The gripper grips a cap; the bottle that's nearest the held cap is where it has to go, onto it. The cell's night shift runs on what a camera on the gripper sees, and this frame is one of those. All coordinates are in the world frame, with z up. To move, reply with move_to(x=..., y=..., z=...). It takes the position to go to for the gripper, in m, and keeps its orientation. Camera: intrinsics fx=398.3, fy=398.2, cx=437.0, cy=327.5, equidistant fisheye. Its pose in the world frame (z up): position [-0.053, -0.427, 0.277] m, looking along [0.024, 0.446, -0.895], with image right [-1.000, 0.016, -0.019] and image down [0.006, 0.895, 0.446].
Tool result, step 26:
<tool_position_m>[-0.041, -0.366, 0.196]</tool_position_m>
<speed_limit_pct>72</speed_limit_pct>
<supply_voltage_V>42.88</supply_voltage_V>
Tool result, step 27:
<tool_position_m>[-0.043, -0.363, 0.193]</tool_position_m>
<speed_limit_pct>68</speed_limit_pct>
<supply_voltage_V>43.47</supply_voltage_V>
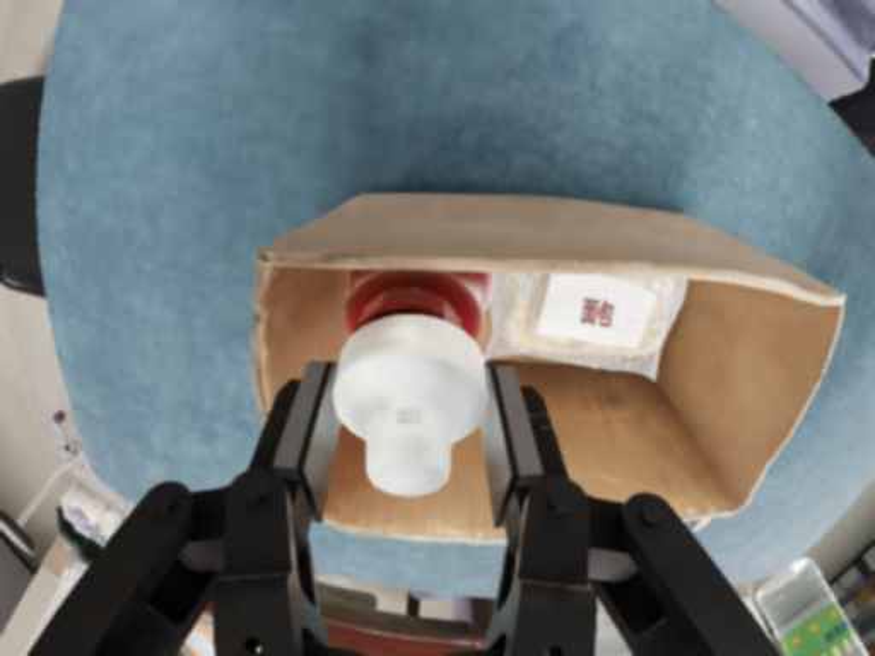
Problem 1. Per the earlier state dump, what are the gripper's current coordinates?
[-0.043, -0.363, 0.193]

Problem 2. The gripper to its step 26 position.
move_to(x=-0.041, y=-0.366, z=0.196)

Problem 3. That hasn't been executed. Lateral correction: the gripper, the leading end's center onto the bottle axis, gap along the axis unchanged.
move_to(x=-0.041, y=-0.363, z=0.193)

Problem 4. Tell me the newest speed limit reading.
68%
